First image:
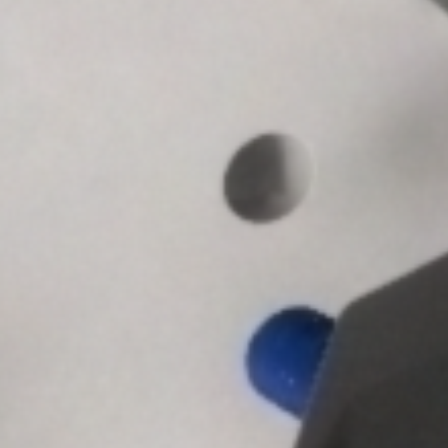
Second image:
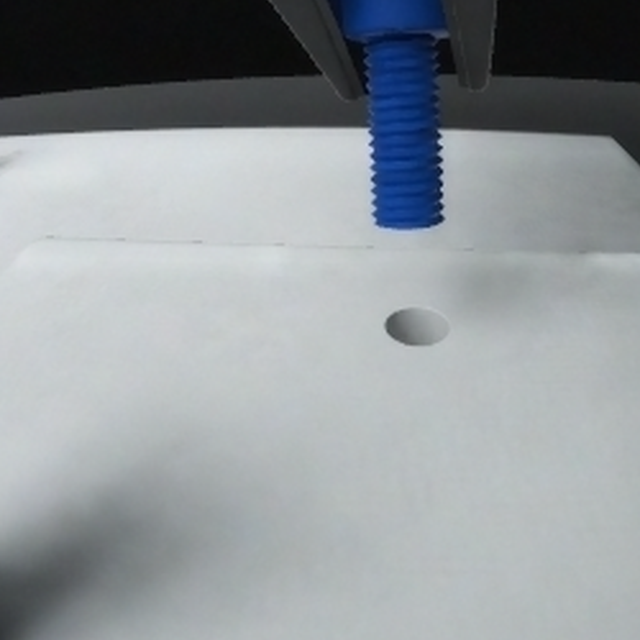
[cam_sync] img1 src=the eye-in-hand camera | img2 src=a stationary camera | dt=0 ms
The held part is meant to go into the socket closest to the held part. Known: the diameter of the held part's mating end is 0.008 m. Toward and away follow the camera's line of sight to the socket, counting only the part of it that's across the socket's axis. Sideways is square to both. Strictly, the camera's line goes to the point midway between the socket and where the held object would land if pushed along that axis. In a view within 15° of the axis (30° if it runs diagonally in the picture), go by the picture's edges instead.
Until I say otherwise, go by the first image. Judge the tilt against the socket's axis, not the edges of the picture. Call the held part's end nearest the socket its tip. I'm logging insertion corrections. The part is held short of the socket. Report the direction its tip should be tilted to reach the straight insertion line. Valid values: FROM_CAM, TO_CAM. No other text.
TO_CAM
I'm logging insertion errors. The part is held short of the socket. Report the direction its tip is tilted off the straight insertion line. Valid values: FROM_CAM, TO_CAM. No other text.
FROM_CAM
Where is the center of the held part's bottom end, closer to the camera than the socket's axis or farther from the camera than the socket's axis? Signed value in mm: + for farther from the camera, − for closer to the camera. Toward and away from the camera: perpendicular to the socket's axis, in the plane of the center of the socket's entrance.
0.3
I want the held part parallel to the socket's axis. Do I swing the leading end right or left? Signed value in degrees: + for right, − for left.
13
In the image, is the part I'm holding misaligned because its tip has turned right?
No
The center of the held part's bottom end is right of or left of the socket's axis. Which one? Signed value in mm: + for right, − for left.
-8.7
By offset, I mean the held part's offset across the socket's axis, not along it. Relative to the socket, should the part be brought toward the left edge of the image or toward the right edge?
It should be brought toward the right edge.
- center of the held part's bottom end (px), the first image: (288, 353)
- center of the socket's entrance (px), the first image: (270, 178)
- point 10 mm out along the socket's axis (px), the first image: (314, 223)
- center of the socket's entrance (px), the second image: (417, 325)
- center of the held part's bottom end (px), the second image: (408, 221)
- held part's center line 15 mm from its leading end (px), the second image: (402, 84)
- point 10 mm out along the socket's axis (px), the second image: (421, 264)
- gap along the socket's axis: 20.5 mm
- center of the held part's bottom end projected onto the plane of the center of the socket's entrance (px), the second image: (401, 363)
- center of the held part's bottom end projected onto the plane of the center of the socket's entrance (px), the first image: (201, 242)
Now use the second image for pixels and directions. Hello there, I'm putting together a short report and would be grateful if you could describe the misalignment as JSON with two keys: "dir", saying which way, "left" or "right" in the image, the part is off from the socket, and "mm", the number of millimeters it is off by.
{"dir": "left", "mm": 1.9}
